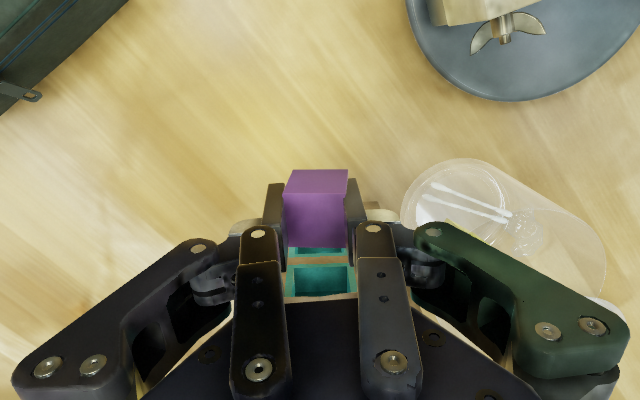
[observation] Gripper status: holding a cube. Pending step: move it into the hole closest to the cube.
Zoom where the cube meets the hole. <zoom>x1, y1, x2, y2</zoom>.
<zoom>220, 170, 430, 380</zoom>
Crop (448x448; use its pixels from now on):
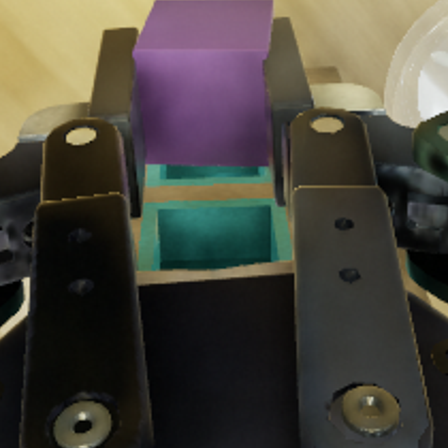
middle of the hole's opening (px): (215, 240)
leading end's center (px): (213, 133)
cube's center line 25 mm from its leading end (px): (207, 25)
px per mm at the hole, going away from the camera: 2.6
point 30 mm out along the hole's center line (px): (210, 124)
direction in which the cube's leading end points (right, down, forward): [0.05, 0.89, 0.45]
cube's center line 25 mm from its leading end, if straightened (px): (209, 21)
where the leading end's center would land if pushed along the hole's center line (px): (217, 252)
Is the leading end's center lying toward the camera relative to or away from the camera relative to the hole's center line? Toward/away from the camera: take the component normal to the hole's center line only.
toward
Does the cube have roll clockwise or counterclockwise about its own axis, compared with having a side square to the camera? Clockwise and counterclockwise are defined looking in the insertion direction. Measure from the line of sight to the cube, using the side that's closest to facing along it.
clockwise
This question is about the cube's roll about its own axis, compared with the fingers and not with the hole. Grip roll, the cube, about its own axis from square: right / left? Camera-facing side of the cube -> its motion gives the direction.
left
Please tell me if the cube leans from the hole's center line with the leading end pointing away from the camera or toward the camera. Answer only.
away
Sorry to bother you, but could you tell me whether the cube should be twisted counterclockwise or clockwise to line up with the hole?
Counterclockwise
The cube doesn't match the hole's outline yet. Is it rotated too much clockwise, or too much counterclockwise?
It's rotated too much clockwise.
